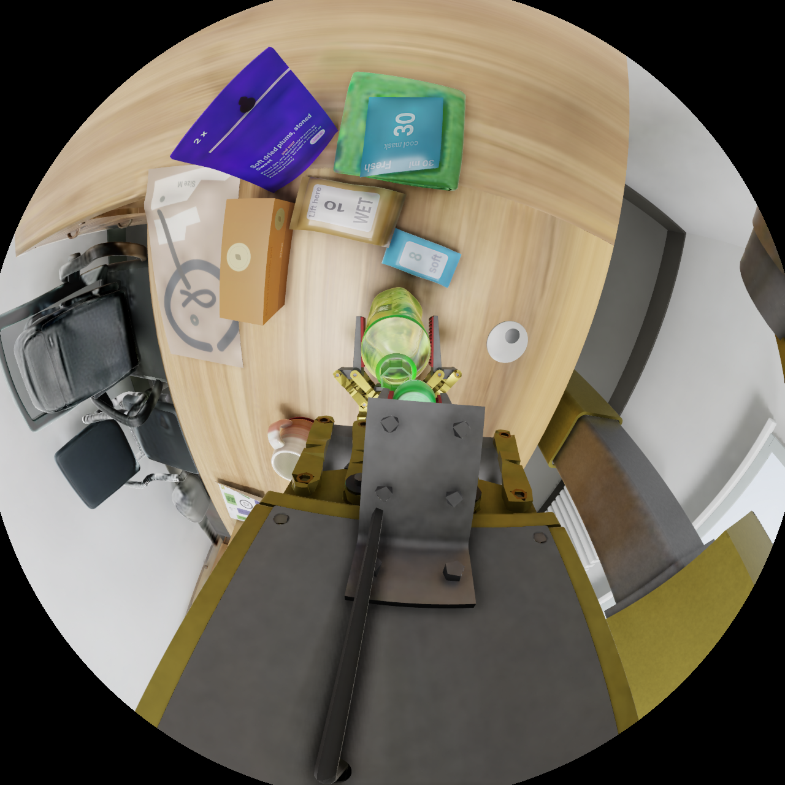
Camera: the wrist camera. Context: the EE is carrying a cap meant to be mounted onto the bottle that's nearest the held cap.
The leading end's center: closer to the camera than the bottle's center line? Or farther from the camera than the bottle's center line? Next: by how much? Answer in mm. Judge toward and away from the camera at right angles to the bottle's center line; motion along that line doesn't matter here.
7.3 mm farther

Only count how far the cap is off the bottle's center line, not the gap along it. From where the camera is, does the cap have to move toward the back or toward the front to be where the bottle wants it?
front

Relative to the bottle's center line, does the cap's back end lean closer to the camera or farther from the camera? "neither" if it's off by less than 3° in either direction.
closer

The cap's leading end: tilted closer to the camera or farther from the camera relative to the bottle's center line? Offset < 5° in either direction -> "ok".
farther

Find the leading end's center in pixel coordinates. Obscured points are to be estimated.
x=414, y=398

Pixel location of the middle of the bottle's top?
x=396, y=381

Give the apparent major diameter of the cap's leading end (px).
39

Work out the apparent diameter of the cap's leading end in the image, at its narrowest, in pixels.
36

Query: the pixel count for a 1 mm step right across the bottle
1.4

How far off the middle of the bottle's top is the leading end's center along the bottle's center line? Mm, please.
13.0 mm

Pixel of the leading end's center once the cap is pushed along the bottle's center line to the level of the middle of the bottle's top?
x=413, y=388
